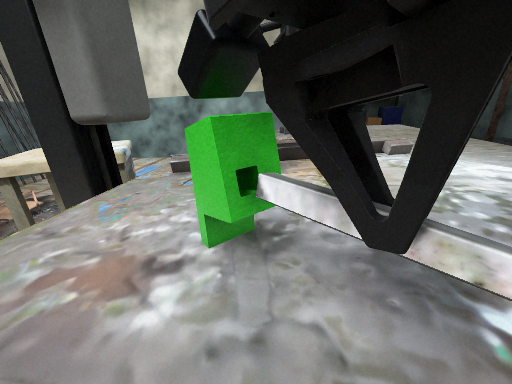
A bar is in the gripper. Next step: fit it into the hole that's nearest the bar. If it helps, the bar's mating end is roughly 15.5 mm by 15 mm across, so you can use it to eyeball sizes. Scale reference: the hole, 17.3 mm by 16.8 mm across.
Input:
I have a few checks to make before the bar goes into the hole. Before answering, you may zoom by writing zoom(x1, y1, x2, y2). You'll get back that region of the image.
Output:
zoom(180, 90, 330, 240)
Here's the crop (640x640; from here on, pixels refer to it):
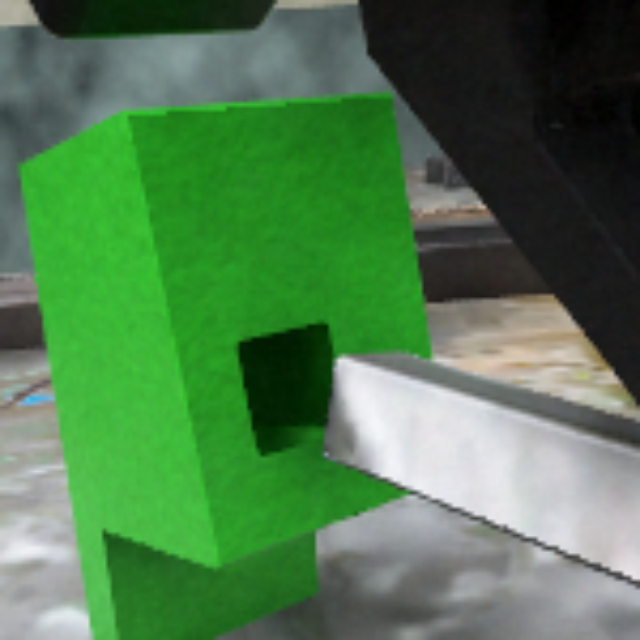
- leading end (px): (359, 402)
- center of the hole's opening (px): (293, 388)
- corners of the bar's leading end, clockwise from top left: (333, 353), (400, 349), (383, 446), (317, 457)
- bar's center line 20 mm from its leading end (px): (470, 442)
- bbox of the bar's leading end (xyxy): [317, 349, 400, 457]
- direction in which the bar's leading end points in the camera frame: [-0.72, -0.29, 0.64]
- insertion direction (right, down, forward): [-0.58, -0.05, 0.81]
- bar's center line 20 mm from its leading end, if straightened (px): (454, 406)
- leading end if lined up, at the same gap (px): (326, 388)
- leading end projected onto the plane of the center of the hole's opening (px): (326, 400)
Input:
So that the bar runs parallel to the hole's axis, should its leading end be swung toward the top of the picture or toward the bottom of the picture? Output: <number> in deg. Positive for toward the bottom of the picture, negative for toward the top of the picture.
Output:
+13.6
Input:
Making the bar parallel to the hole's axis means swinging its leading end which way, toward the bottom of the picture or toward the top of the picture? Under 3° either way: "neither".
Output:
down
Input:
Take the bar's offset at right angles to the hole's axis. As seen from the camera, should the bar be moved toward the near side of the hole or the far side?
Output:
near
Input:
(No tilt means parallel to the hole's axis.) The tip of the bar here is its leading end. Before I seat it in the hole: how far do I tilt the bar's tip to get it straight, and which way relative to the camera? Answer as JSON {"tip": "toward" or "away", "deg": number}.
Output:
{"tip": "away", "deg": 12.4}
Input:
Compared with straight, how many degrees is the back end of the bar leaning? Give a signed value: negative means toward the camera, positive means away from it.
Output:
+12.4°
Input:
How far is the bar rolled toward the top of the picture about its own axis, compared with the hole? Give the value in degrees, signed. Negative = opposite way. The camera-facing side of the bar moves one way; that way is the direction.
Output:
+10.7
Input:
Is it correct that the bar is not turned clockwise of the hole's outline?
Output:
No
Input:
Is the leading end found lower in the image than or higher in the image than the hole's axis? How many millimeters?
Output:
lower, 1.8 mm
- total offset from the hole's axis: 6.4 mm
